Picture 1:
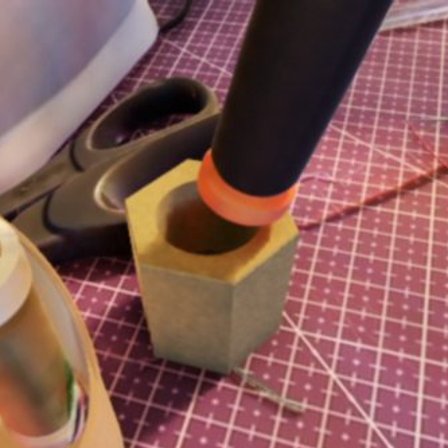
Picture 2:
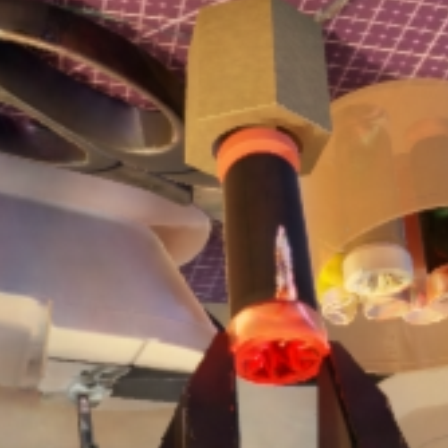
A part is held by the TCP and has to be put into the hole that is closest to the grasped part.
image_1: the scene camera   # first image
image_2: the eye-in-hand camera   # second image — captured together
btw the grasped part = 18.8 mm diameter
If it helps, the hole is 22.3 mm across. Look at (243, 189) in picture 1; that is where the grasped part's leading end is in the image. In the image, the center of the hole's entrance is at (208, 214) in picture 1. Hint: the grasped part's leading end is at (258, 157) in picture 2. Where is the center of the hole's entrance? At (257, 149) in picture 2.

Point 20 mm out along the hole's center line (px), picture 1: (208, 130)
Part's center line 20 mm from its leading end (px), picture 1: (280, 99)
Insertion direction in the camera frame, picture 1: [0.06, 0.56, 0.83]
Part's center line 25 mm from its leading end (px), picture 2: (266, 239)
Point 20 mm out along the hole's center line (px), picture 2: (260, 222)
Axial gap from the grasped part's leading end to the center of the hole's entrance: 6.7 mm
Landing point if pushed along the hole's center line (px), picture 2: (257, 133)
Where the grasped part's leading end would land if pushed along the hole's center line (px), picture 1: (241, 215)
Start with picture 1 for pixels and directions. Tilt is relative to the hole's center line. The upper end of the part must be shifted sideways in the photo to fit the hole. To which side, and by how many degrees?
Left, 14°
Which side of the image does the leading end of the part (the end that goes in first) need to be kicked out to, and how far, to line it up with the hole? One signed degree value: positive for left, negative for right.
-14°
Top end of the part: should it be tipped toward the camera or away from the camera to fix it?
away
